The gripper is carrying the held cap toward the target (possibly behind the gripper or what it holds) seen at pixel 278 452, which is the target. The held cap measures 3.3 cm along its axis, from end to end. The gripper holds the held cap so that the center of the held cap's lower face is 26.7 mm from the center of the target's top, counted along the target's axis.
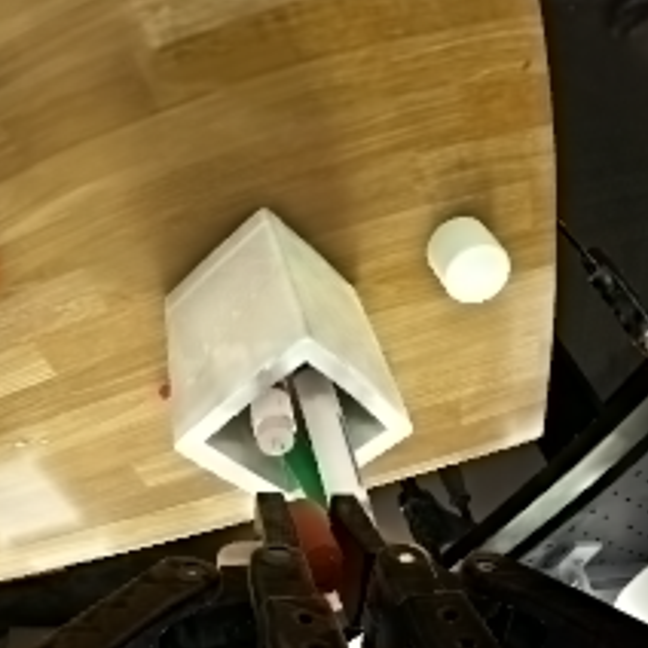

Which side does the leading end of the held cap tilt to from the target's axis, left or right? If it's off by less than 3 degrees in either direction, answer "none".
left
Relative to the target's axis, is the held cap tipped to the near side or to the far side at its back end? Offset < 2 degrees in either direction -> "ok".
near side
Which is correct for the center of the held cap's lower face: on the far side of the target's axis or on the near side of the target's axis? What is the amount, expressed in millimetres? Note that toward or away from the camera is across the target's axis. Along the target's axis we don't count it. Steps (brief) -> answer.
Leading end at (300, 522), target at (278, 452)
Gap along the axis ≈ 26.7 mm
Pushed straight on, it lands at (287, 455)
Its miss has a component of 4.8 px to the far side
Scale that way ≈ 1.99 px/mm
Offset = 4.8 / 1.99 = 2.4 mm
Answer: 2.4 mm to the far side
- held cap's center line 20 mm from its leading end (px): (312, 550)
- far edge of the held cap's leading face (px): (306, 545)
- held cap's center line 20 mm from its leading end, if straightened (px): (311, 580)
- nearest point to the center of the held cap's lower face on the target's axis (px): (291, 520)
